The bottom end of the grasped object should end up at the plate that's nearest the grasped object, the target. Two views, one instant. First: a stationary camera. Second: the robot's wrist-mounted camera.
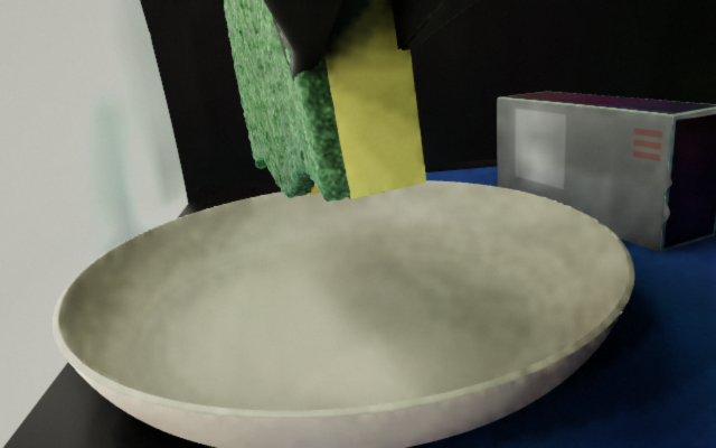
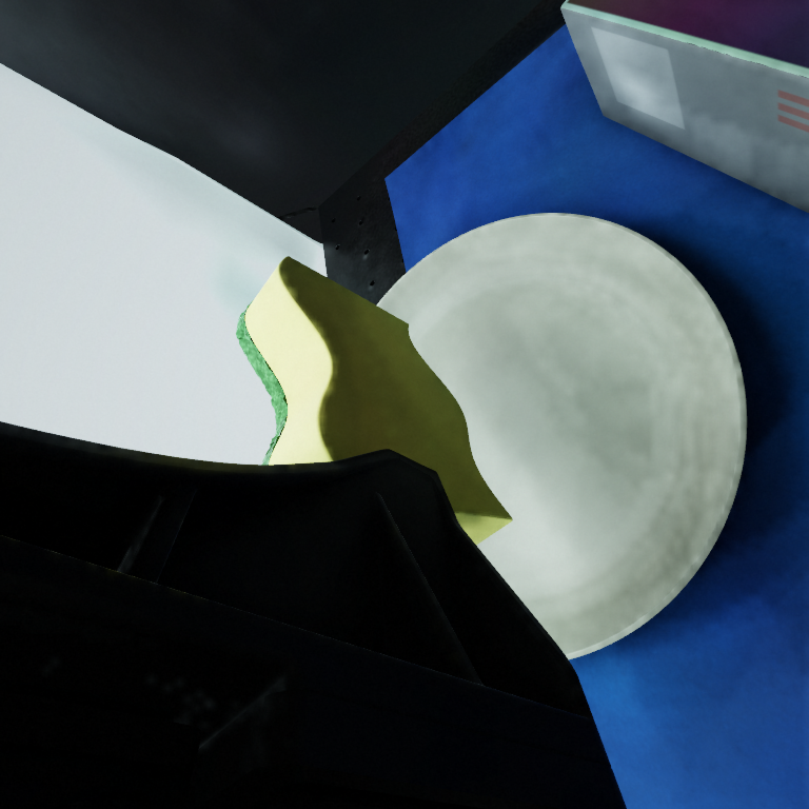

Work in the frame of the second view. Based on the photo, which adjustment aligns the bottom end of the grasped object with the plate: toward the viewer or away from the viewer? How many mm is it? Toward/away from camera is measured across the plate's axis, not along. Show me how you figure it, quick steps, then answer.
The second view: leading end at x=436, y=427, plate at x=470, y=417
The first view: leading end at x=326, y=190, plate at x=342, y=249
Let g be the gap along the axis, d the offset away from the second view's camera, and s the offset downward in the second view
s ≈ 9.5 mm
In the second view it looks 11.1 mm out along the axis: 0.54 g + 0.84 d - 0.04 s = 11.1
In the first view it looks 20.9 mm out along the axis: 0.93 g + 0.22 d - 0.28 s = 20.9
Solving: g = 26.1 mm, d = -3.1 mm
Final answer: 3.1 mm away
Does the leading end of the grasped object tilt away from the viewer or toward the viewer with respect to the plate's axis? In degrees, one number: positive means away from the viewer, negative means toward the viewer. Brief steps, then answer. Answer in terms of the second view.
If it were straight, the grasped object would be seen about 36° from end-on
It's seen about 43° from end-on
Its tail end leans 43 - 36 = 7° away from the viewer, so its leading end points toward the viewer
Final answer: -7
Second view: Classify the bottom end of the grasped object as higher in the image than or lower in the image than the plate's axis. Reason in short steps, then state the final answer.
Leading end at x=436, y=427, plate at x=470, y=417
Gap along the axis ≈ 25.9 mm
Pushed straight in, it lands at x=468, y=439
Its miss has a component of 20.9 px toward the bottom of the picture
Scale that way ≈ 2.21 px/mm
Offset = 20.9 / 2.21 = 9.5 mm
Final answer: lower
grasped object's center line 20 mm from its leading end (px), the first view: x=315, y=132
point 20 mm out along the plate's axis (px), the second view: x=446, y=407
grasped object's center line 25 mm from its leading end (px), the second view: x=392, y=412
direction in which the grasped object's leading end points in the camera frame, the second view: [0.69, 0.26, 0.67]
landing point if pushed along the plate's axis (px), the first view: x=333, y=259
